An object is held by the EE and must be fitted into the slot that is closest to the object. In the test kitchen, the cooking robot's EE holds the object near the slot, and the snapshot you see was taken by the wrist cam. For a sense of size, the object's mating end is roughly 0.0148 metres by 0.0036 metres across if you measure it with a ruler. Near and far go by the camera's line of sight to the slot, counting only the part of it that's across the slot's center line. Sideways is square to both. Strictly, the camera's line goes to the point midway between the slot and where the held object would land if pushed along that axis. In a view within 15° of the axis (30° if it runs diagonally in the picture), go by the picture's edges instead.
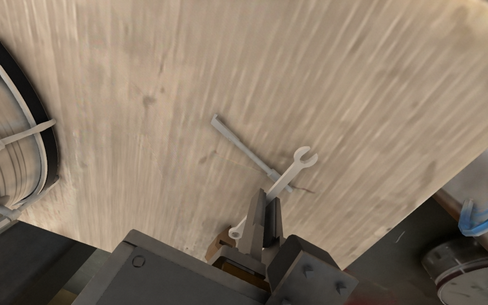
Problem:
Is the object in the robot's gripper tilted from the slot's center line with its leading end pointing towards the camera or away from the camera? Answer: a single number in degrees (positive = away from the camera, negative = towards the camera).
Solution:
0
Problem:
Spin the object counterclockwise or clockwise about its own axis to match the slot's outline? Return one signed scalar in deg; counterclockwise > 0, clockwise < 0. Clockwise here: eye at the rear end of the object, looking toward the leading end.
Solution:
-6
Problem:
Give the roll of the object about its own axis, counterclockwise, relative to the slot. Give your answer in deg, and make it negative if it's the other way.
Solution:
6
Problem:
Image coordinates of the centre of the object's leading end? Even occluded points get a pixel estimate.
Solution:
(232, 236)
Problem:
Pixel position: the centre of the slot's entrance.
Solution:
(225, 244)
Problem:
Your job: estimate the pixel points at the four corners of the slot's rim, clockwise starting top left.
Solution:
(220, 239), (232, 245), (231, 249), (219, 243)
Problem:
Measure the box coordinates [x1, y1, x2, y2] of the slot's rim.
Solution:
[219, 239, 232, 249]
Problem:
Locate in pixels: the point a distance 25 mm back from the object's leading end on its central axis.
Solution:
(244, 224)
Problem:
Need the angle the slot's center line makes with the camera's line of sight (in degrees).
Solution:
38
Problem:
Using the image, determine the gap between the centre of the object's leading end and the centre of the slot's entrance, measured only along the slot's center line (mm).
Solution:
19.6
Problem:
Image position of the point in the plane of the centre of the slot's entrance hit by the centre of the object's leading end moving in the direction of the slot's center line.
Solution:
(224, 246)
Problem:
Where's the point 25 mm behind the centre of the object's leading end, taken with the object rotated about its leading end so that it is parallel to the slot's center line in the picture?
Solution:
(243, 223)
